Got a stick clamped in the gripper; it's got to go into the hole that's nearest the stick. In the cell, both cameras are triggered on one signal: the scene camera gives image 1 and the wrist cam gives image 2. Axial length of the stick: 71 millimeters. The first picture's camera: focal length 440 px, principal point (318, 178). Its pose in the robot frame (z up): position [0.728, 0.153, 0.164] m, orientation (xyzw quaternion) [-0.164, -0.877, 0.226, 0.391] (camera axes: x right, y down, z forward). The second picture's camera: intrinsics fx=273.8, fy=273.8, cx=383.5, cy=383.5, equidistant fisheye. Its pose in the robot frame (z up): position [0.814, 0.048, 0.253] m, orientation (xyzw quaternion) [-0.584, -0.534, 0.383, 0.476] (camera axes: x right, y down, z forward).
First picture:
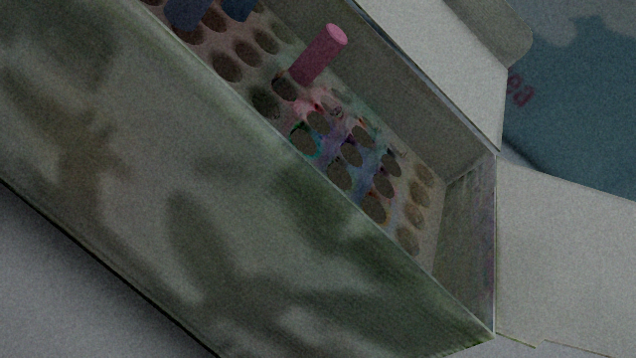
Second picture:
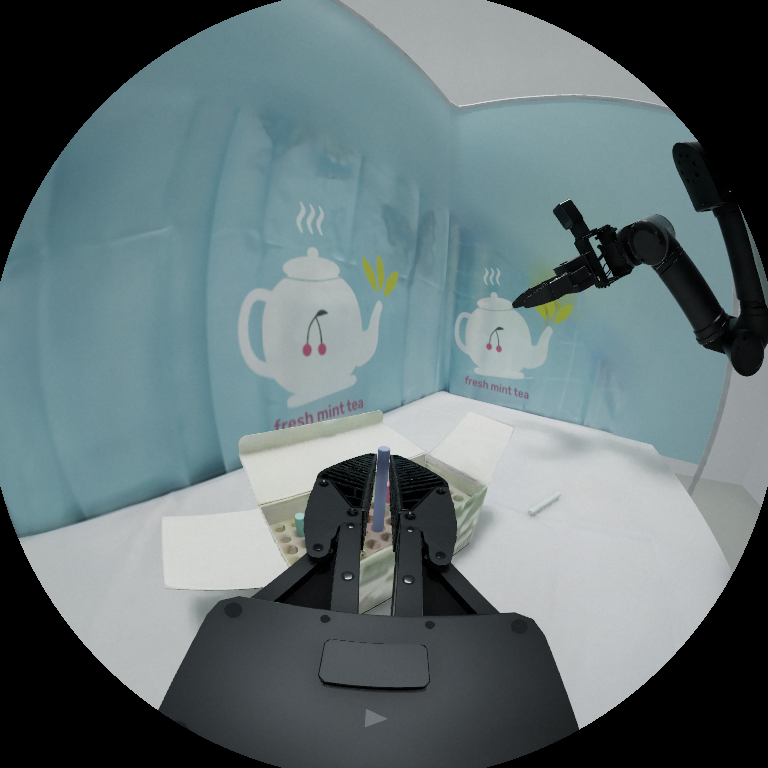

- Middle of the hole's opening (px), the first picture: (187, 31)
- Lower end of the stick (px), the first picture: (179, 18)
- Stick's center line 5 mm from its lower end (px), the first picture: (189, 3)
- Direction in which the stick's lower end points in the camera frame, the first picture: [-0.63, 0.52, 0.58]
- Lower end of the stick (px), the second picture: (377, 528)
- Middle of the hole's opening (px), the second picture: (380, 528)
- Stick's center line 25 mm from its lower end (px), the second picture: (379, 504)
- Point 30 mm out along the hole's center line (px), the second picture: (382, 499)
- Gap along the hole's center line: 2.0 mm
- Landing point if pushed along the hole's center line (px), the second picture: (377, 530)
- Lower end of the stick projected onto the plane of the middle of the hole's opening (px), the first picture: (176, 24)
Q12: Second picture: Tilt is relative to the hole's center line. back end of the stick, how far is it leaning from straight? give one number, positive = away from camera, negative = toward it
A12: +2°
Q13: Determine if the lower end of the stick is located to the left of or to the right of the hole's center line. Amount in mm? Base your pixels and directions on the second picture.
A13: 1.8 mm left
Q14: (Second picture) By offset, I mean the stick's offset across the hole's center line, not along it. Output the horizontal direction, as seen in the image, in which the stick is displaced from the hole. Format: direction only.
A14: left
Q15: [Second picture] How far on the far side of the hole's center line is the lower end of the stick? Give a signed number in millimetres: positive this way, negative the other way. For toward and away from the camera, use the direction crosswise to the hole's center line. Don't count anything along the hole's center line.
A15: -2.7
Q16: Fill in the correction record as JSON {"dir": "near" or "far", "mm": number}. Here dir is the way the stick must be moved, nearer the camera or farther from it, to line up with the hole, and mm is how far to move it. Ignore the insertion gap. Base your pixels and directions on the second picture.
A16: {"dir": "far", "mm": 2.7}
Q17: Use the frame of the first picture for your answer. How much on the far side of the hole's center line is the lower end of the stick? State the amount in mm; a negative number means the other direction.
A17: +0.2
